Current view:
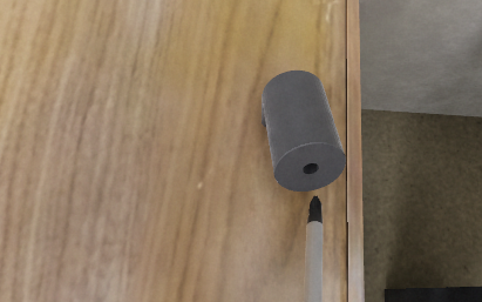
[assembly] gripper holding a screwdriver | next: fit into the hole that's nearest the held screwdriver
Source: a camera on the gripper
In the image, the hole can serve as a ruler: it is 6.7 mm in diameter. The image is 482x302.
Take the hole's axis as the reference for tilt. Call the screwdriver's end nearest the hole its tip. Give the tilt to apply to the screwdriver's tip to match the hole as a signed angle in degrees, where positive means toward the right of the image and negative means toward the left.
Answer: -11°

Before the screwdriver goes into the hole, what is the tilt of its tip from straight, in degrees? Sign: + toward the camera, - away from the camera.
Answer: -7°

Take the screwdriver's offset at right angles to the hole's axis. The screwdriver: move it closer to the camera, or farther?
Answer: Closer

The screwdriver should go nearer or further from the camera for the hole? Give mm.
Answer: Nearer, 2.6 mm.
